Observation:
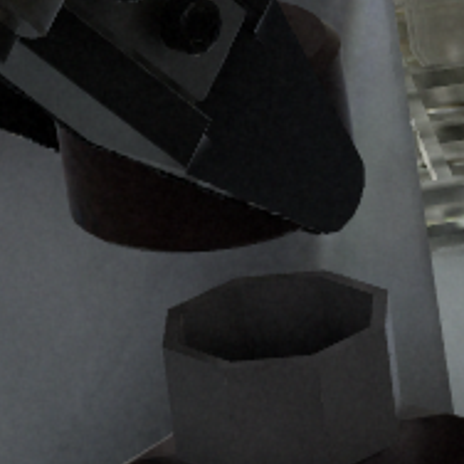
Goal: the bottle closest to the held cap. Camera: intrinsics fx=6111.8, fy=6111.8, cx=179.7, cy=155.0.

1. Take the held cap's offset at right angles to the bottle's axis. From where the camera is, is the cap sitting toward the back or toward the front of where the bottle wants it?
back
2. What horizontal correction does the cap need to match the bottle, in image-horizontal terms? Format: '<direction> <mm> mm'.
right 4.3 mm
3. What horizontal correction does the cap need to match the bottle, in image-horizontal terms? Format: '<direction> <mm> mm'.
right 4.3 mm
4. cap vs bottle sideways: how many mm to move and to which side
4.3 mm, right
